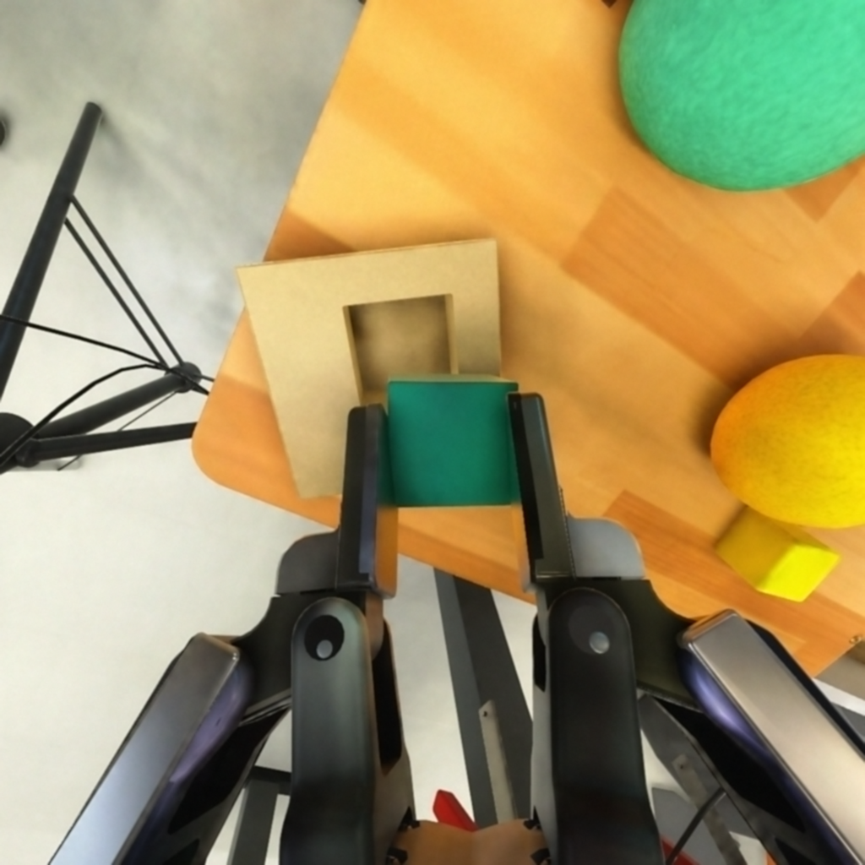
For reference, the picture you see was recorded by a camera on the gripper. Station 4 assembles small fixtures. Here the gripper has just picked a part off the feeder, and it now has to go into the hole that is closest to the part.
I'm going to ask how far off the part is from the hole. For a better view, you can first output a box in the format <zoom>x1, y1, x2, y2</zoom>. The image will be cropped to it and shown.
<zoom>280, 170, 590, 480</zoom>
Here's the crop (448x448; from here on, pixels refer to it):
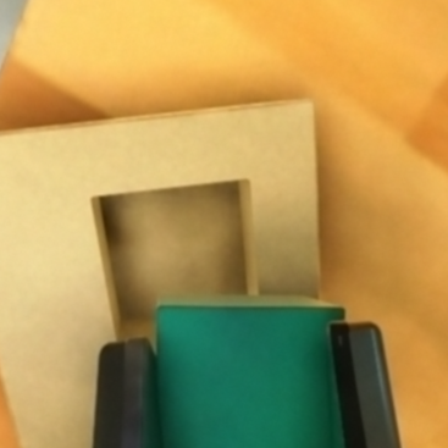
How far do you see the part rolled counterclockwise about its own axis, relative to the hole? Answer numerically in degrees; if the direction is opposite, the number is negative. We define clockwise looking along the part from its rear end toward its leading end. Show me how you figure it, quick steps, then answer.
Across its leading end, its midline runs from (158, 366) to (300, 366)
Matched to the hole, that would run from (159, 376) to (300, 357)
So it's rolled about 8° clockwise
Answer: -8
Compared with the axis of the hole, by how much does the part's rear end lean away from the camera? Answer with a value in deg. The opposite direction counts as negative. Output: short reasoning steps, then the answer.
If it were straight, the part would be seen about 24° from end-on
It's seen about 12° from end-on
Its rear end leans 24 - 12 = 12° toward the camera, so its leading end points away from the camera
Answer: -12
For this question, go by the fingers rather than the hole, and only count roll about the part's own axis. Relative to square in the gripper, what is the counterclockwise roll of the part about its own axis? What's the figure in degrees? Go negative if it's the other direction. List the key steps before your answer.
Across its leading end, its midline runs from (158, 366) to (300, 366)
Square in the fingers, that would run from (159, 374) to (300, 358)
So it's rolled about 6° clockwise
Answer: -6
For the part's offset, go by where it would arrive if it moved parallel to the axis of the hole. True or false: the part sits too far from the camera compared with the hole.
True
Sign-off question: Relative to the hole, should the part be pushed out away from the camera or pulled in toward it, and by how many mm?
In toward the camera, 19.8 mm
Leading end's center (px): (230, 366)
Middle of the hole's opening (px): (180, 266)
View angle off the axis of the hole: 14 degrees
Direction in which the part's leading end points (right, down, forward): [-0.09, -0.20, 0.98]
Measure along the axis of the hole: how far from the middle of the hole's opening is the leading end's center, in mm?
Unclear from nearly end-on: probably 6 to 20 mm. A look from the side would help.
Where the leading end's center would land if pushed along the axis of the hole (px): (223, 346)
